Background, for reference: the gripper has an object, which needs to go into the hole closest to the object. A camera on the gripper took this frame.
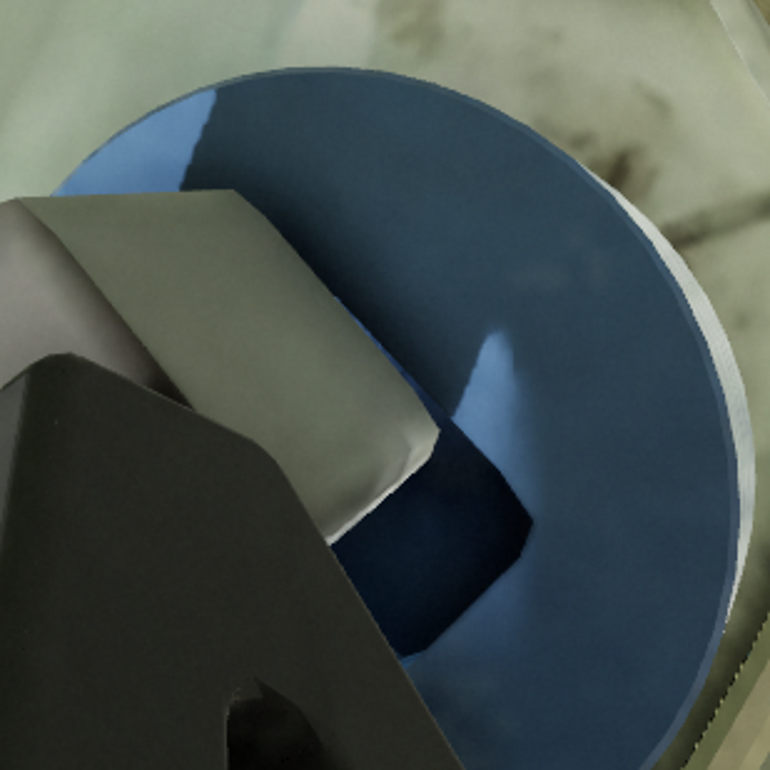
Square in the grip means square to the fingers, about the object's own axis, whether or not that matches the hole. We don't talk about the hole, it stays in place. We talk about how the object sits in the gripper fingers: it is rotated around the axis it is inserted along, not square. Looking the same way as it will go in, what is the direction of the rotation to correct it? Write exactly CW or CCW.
CW
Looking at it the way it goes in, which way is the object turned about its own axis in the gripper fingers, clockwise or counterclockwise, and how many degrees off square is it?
9.6° counterclockwise
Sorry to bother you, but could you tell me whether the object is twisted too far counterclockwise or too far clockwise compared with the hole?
Clockwise
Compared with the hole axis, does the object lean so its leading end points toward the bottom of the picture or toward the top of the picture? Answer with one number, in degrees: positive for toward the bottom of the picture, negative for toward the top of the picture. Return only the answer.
-4.8
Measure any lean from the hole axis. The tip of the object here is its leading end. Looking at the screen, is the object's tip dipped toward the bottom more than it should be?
No
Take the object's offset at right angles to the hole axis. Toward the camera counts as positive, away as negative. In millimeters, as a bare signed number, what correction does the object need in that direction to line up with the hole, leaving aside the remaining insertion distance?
0.9
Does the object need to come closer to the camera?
Yes.
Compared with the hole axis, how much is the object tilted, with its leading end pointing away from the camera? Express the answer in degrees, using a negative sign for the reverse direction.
-2.4
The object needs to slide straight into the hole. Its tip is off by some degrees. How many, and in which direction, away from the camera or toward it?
2.4 degrees, toward the camera.
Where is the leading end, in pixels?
(275, 362)
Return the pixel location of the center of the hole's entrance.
(312, 457)
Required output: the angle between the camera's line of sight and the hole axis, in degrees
15.5
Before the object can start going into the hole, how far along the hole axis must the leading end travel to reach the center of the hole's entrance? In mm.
1.9 mm
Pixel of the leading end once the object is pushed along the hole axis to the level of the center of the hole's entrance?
(282, 362)
